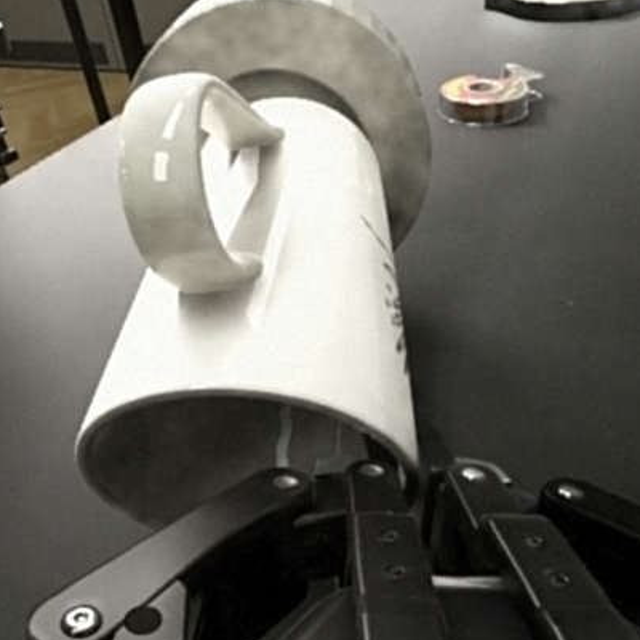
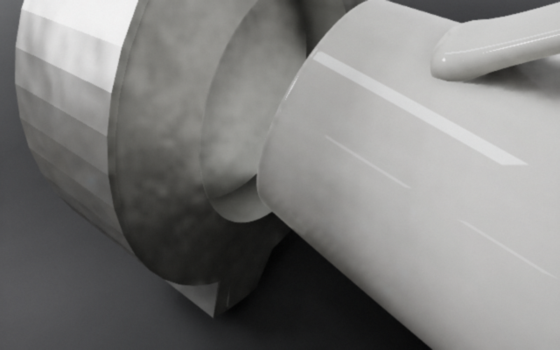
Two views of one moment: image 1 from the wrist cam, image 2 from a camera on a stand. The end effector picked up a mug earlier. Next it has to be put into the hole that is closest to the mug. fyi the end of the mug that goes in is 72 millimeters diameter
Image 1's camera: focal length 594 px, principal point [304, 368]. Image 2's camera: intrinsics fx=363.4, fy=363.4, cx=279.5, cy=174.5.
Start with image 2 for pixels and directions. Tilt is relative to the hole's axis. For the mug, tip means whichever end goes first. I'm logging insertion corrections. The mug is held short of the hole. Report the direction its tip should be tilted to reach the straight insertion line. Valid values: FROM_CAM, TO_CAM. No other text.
FROM_CAM
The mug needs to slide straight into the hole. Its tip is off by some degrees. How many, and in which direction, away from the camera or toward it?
5 degrees, toward the camera.
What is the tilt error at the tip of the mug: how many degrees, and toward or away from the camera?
5° toward the camera
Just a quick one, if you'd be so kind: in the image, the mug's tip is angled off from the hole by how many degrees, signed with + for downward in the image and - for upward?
-9°
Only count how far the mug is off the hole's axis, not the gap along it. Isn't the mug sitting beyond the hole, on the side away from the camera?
Yes
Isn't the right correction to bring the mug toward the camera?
Yes
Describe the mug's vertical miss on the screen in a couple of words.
Too far up
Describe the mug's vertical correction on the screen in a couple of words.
Move it down
